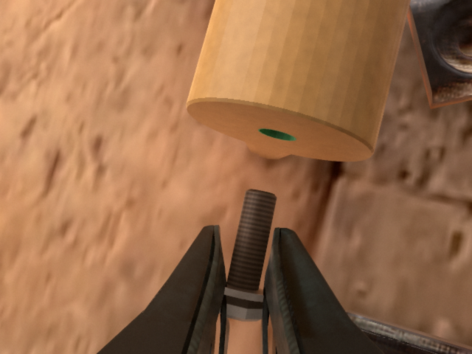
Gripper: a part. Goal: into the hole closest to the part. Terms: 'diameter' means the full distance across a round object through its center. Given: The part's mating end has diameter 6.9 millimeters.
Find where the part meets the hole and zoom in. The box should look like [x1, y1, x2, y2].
[110, 90, 360, 340]
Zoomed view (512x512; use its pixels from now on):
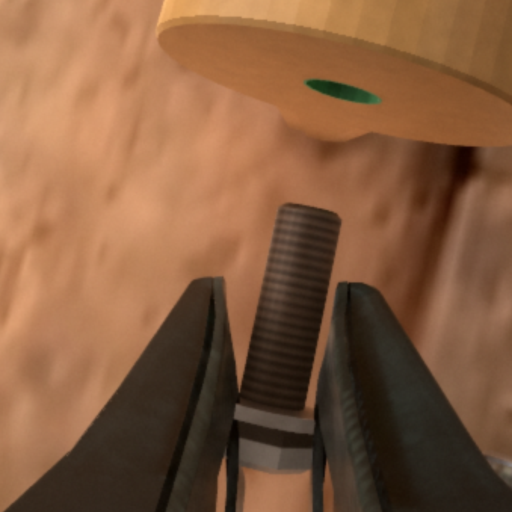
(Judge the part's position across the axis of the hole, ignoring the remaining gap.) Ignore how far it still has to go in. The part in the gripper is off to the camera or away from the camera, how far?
To the camera, 1.9 mm.
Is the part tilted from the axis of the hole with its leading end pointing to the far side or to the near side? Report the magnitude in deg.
0°
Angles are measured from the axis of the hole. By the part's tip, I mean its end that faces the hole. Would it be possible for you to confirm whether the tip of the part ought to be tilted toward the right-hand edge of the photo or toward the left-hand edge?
It ought to be tilted toward the right-hand edge.
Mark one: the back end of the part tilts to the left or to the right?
right
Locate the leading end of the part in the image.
(310, 208)
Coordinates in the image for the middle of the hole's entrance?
(342, 91)
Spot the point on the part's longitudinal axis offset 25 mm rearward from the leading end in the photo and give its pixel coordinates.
(261, 449)
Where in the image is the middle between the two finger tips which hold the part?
(274, 333)
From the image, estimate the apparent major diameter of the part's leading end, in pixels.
66 px
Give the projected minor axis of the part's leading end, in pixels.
5 px
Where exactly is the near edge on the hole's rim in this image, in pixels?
(344, 84)
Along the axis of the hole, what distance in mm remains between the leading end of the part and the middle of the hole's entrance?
13.1 mm
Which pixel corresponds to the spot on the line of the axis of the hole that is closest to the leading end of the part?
(311, 210)
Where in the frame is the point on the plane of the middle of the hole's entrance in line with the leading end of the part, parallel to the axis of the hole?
(342, 88)
